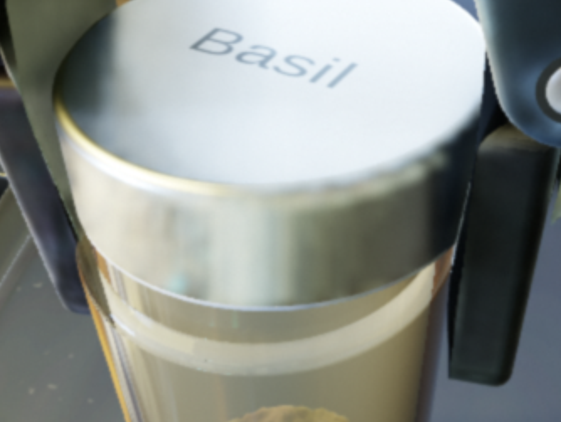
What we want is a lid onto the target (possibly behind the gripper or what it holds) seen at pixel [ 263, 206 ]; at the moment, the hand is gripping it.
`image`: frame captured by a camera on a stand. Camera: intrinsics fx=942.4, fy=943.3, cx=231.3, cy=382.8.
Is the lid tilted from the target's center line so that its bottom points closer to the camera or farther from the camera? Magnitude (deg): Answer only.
7° closer
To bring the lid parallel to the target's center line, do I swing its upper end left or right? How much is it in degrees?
1° left
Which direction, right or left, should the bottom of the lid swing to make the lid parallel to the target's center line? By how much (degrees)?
1° right
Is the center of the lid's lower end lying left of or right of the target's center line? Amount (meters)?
0.002 m right
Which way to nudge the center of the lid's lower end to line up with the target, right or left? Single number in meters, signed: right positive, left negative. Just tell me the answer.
-0.002
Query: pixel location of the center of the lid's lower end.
[277, 174]
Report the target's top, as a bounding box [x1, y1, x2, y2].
[77, 87, 455, 357]
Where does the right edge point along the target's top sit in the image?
[455, 191]
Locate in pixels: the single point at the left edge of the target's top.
[75, 221]
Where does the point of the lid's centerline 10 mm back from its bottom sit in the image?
[273, 92]
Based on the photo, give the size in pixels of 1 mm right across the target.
8.9
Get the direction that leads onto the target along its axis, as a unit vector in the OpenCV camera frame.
[0.09, 0.58, 0.81]
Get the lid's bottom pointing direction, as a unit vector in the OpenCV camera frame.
[0.07, 0.67, 0.73]
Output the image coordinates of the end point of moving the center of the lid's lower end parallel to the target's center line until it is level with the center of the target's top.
[278, 203]
